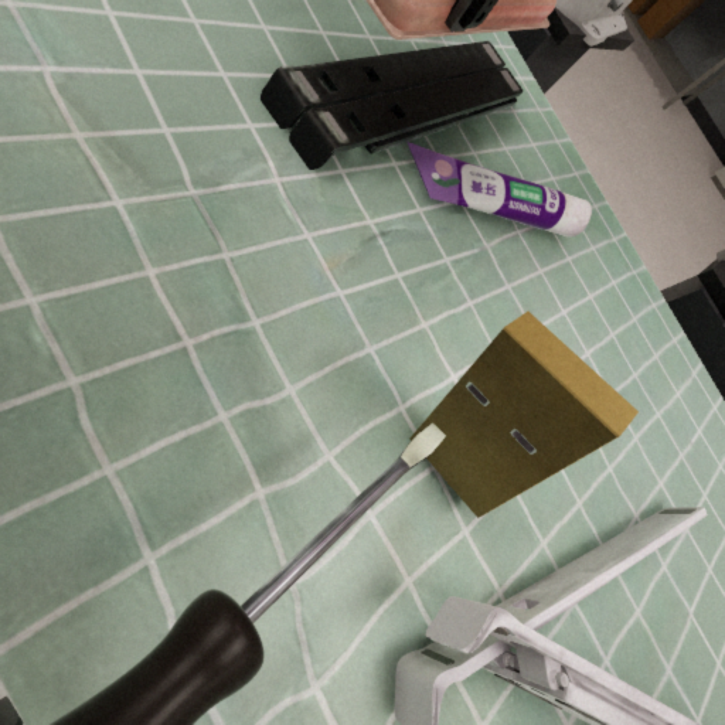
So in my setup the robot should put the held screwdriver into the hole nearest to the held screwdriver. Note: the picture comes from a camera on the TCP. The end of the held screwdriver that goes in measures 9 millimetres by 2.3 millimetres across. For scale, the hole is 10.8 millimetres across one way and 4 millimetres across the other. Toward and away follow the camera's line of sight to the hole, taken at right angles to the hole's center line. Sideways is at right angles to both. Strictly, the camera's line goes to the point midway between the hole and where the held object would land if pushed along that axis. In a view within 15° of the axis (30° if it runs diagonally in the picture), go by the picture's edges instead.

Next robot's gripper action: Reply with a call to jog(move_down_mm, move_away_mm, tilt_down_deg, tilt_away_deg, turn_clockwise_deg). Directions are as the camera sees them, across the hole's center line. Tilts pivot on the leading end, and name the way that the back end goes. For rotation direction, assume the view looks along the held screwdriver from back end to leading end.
jog(-1.7, -2.9, -4, 6, 2)
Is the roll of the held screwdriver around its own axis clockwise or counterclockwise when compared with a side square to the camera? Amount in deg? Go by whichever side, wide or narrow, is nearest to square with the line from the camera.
Counterclockwise, 4°
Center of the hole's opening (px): [477, 394]
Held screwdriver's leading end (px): [438, 429]
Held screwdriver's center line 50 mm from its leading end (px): [362, 503]
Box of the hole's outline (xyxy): [466, 383, 488, 405]
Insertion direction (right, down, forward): [0.72, -0.41, 0.56]
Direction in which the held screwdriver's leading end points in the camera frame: [0.64, -0.40, 0.66]
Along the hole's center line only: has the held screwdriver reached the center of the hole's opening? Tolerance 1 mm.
No
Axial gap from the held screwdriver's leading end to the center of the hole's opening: 27 mm
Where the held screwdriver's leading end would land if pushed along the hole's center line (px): [476, 400]
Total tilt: 7°
